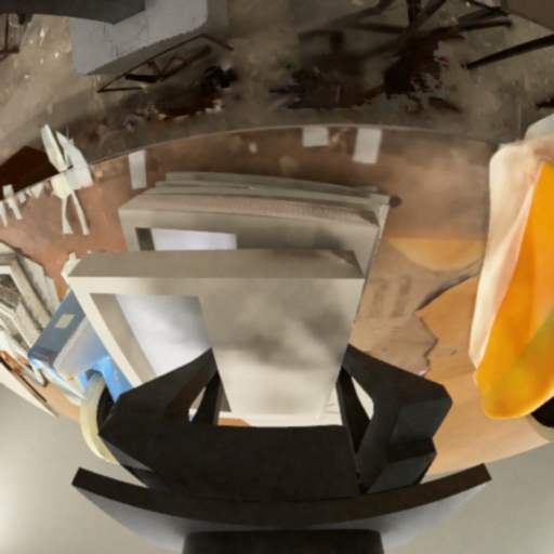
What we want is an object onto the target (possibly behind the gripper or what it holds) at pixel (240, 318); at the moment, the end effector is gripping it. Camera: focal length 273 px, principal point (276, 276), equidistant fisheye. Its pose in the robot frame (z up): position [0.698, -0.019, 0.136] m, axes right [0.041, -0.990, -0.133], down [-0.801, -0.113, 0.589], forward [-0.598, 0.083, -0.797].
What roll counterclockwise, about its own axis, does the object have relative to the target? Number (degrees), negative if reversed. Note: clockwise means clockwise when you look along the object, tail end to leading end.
2
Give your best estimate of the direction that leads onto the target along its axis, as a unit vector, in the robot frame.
[0.00, 0.00, -1.00]
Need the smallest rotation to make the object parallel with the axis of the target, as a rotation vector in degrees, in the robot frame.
[-7, 1, 0]
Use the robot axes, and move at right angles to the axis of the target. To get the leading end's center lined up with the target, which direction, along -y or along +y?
-y
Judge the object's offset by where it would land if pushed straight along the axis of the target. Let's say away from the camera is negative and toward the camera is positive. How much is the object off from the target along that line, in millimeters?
-13.2 mm
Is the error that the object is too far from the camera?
Yes
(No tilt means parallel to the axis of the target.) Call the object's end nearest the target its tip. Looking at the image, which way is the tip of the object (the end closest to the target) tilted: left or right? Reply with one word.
left
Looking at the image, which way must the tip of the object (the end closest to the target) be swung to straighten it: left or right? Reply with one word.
right
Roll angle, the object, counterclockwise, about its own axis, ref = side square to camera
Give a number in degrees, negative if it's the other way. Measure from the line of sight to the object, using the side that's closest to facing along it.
15
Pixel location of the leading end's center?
(222, 343)
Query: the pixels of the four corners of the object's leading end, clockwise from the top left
(87, 252), (353, 250), (320, 395), (156, 387)
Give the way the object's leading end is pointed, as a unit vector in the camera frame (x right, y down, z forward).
[0.01, -0.61, 0.79]
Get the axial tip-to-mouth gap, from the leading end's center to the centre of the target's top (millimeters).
9.6
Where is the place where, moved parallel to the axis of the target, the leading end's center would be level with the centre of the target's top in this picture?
(226, 330)
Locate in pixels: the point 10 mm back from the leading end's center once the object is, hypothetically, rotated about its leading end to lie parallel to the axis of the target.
(217, 357)
